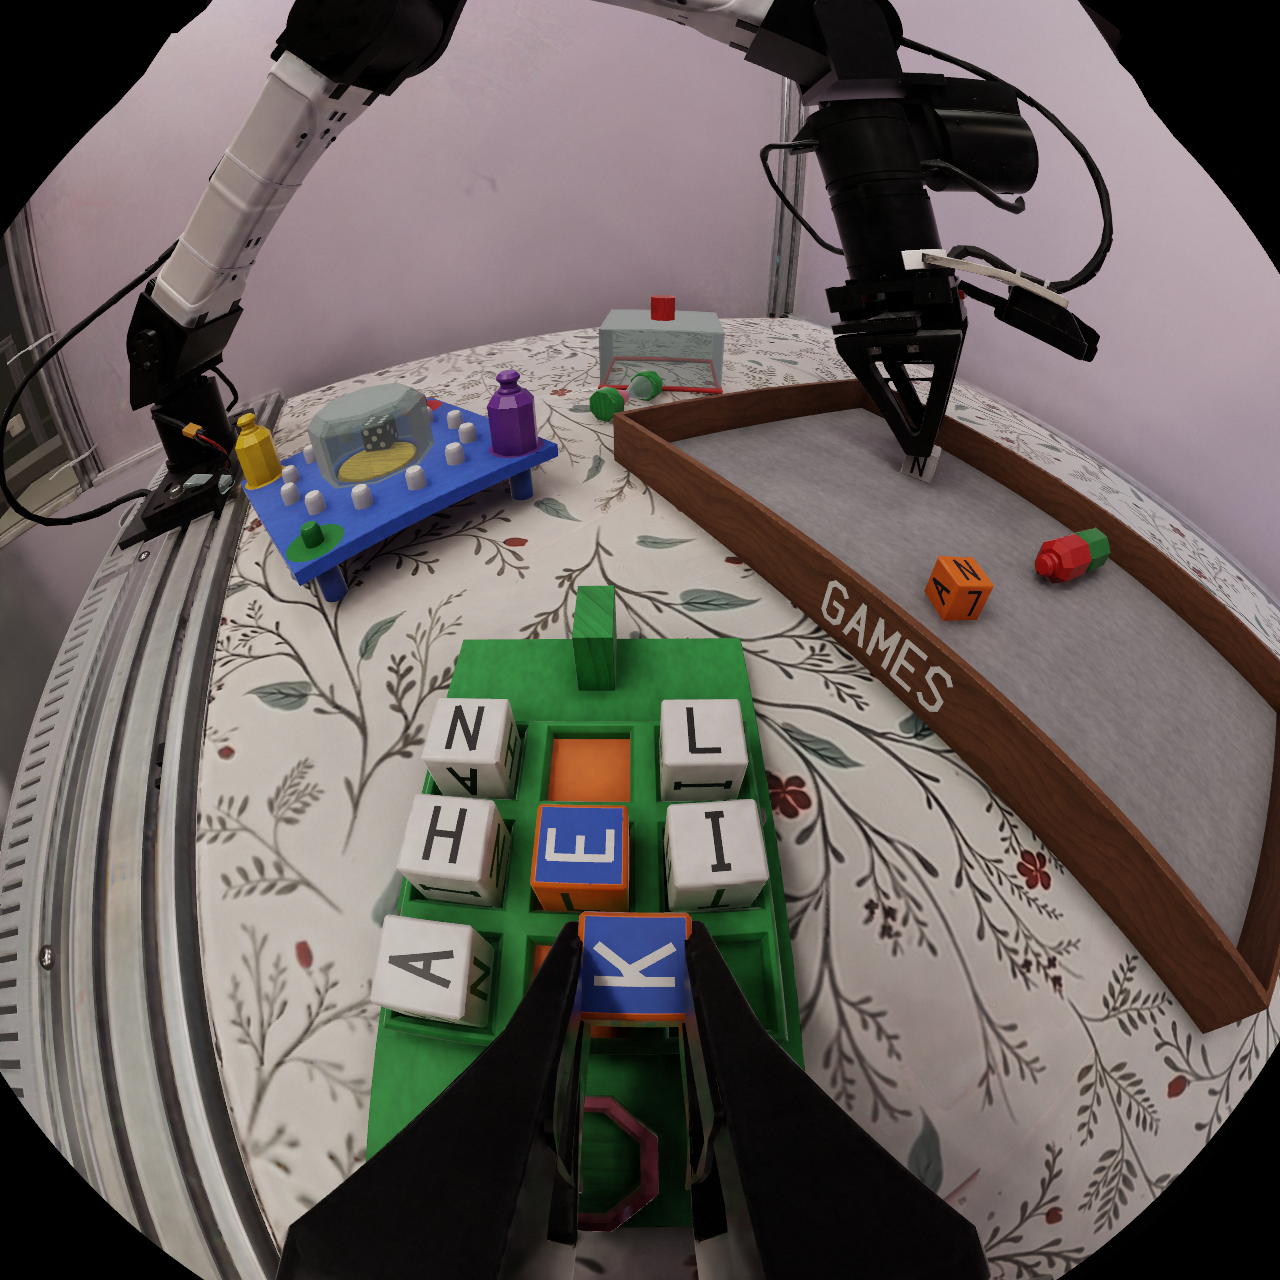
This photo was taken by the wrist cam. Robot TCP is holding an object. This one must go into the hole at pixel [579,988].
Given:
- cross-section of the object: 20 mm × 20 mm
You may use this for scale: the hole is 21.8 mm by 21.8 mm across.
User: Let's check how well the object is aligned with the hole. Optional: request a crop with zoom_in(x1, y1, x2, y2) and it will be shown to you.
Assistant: zoom_in(420, 710, 810, 1100)
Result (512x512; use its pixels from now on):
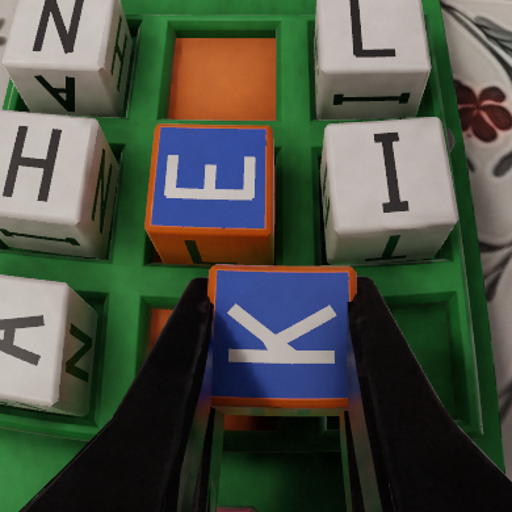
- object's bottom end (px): (281, 356)
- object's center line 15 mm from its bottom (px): (281, 340)
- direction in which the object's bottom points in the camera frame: [-0.01, 0.71, 0.70]

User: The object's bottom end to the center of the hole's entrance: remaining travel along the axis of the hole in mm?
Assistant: Can't tell exactly when looking along the axis: probably 0 to 8 mm. A side view would settle it.
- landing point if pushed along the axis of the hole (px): (281, 360)

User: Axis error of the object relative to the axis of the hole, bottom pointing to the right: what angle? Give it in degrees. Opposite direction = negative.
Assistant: -1

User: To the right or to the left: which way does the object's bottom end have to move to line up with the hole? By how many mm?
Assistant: left, 11.6 mm

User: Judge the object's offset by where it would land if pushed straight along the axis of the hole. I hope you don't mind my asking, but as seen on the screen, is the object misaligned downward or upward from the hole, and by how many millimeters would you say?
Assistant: Upward, 1.3 mm

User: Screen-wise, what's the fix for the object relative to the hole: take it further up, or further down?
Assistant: Take it further down on the screen.
